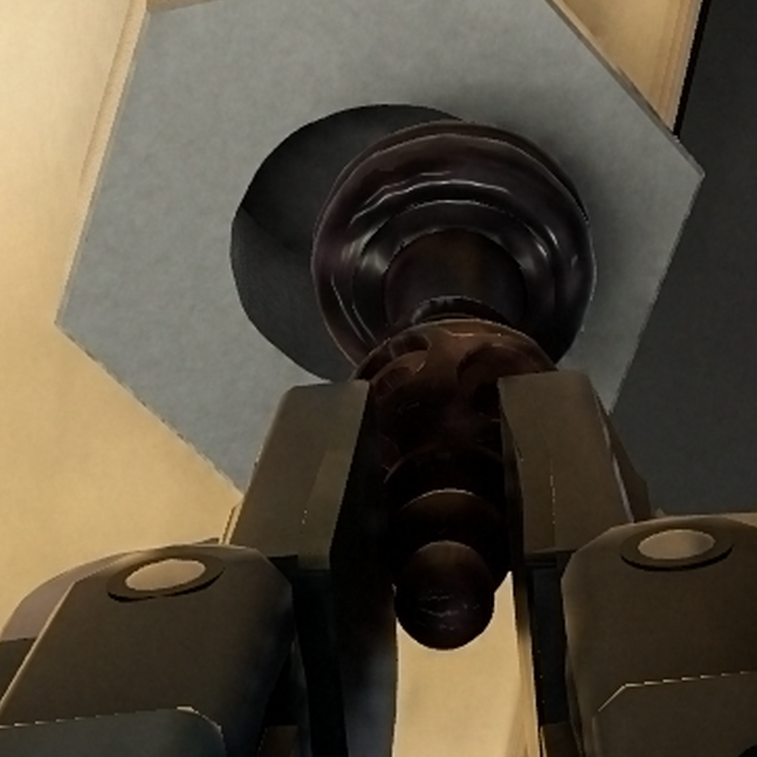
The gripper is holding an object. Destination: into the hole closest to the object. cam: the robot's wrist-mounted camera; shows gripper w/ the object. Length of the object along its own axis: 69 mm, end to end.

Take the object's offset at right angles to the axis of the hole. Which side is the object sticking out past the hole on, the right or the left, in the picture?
right
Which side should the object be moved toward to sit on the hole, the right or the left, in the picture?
left
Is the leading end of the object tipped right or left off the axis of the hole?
Right
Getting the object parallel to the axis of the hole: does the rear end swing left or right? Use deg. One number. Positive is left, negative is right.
-8
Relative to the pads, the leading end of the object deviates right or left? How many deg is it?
Right, 1 deg
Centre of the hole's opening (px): (384, 250)
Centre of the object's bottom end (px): (454, 246)
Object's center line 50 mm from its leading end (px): (450, 486)
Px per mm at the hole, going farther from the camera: 9.0
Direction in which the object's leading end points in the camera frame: [-0.02, -0.37, 0.93]
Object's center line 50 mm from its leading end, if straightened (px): (537, 472)
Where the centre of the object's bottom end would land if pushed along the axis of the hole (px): (450, 235)
